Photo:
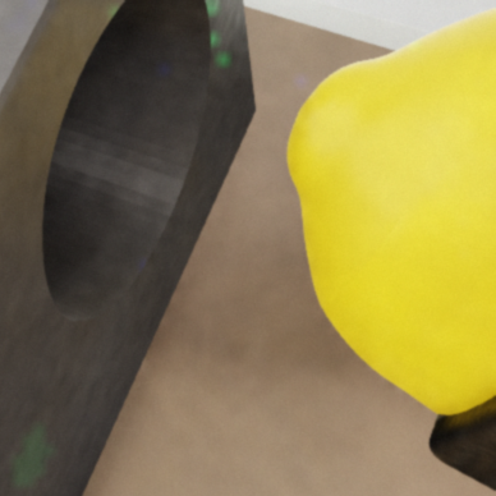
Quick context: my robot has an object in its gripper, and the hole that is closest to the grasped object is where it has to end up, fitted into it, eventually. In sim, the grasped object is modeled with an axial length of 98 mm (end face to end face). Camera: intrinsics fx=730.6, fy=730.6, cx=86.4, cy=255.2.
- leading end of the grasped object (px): [300, 108]
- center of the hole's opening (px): [137, 159]
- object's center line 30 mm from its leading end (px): [476, 201]
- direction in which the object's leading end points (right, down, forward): [-0.84, -0.51, 0.20]
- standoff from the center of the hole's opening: 26.4 mm
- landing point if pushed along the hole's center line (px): [152, 67]
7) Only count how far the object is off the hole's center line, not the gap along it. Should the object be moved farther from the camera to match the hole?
Yes
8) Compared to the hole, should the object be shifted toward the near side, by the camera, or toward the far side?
Toward the far side, 6.3 mm.
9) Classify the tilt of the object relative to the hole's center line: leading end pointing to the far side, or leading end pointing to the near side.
near side
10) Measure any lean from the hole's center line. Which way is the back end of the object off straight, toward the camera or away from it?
Away from the camera, by 8°.
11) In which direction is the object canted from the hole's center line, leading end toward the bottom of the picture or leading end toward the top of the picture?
up
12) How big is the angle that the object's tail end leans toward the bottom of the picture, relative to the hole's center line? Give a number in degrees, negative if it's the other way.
11
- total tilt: 14 degrees
